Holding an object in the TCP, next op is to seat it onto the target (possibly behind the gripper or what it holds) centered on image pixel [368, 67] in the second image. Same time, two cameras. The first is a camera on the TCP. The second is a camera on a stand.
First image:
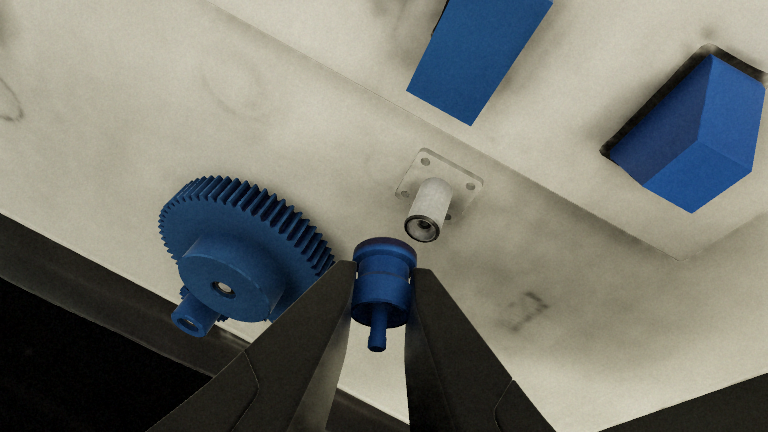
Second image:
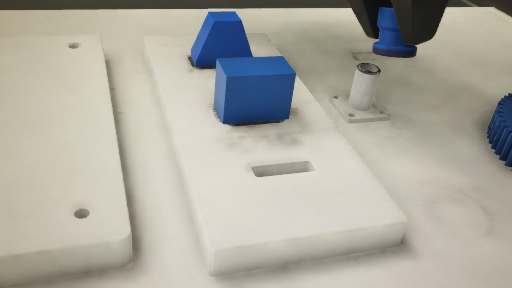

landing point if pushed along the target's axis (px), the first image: [394, 233]
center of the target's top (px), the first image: [421, 230]
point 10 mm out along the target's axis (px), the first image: [408, 261]
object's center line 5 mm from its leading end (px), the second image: [395, 39]
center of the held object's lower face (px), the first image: [385, 254]
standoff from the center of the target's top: 7.0 mm
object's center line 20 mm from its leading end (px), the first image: [377, 338]
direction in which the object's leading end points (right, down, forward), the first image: [0.08, -0.78, 0.62]
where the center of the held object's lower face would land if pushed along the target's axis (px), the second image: [388, 73]
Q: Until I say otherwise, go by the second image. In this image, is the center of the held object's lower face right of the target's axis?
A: yes
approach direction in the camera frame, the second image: [-0.10, 0.82, 0.56]
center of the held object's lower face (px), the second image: [393, 54]
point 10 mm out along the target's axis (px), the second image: [375, 40]
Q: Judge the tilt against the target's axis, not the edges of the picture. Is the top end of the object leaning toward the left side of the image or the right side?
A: Left side
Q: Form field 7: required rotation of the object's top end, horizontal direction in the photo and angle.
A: Right, 7°
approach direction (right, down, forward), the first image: [0.32, -0.65, 0.69]
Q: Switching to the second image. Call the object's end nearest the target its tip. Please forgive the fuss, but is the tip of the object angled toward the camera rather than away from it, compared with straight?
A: Yes
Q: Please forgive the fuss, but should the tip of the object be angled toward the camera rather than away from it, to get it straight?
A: No
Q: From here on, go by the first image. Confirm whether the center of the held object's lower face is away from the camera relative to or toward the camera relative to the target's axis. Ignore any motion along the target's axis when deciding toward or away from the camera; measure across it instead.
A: away
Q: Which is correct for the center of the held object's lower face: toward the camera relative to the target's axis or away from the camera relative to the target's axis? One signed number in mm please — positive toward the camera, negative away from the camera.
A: -4.4
